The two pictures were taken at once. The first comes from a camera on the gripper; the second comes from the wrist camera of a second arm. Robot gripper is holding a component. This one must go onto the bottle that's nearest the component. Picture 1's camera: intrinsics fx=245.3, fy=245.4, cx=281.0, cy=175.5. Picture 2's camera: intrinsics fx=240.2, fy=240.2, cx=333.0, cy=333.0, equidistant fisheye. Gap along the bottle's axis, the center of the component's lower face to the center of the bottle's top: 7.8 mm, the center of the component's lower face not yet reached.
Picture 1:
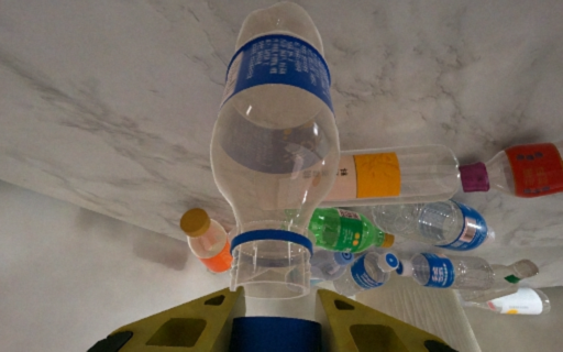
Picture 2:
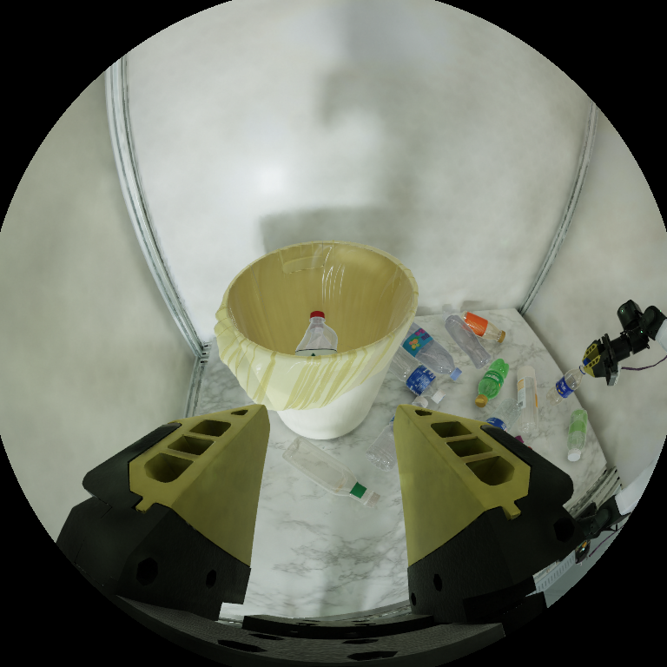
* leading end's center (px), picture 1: (275, 323)
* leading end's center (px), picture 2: (586, 364)
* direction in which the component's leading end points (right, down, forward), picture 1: [0.04, -0.79, 0.61]
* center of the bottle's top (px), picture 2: (585, 366)

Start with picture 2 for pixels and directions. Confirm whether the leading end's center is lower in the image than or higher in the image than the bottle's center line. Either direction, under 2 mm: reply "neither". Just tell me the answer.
higher

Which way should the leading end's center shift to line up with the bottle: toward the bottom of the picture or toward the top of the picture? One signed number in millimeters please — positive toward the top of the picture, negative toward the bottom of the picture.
-2.7

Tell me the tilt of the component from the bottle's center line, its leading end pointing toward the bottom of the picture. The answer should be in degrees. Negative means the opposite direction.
0
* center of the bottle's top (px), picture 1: (270, 292)
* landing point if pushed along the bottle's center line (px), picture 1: (276, 295)

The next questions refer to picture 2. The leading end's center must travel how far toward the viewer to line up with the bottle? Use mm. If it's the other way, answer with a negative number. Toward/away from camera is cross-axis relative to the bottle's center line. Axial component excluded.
-4.6

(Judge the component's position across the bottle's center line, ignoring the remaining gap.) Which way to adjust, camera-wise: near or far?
Far.
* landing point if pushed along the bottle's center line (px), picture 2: (584, 366)
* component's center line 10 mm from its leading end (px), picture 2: (588, 362)
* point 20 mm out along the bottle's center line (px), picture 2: (590, 361)
